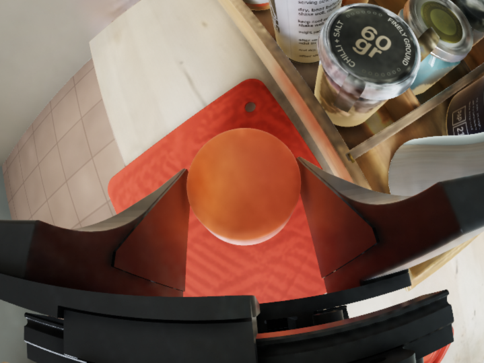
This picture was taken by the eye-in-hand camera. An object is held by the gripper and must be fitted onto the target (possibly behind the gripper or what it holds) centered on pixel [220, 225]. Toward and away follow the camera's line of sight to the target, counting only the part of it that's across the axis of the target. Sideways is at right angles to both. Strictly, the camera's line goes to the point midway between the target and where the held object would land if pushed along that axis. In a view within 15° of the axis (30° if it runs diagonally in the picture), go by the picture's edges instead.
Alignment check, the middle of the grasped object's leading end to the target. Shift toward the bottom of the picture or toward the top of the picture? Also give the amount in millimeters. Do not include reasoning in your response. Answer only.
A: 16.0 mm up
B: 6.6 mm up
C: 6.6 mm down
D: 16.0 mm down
D
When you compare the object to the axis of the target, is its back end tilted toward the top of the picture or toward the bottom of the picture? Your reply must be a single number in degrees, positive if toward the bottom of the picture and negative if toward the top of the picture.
-9.1
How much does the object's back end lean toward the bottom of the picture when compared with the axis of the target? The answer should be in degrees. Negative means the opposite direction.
-9.1
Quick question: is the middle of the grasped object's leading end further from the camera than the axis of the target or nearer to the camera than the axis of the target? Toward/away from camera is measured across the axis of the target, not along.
Nearer
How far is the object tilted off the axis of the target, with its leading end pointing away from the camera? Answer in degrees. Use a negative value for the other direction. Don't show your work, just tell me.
10.8
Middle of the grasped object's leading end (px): [244, 193]
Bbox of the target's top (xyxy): [103, 71, 377, 348]
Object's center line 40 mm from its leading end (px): [238, 180]
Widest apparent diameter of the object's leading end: 101 px
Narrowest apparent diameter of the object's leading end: 98 px
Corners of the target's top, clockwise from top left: [103, 184], [257, 71], [377, 263], [195, 348]
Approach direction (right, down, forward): [0.18, 0.07, 0.98]
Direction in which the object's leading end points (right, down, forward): [0.06, 0.28, 0.96]
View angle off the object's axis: 11.7°
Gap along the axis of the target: 18.6 mm
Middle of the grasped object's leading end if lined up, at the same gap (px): [213, 228]
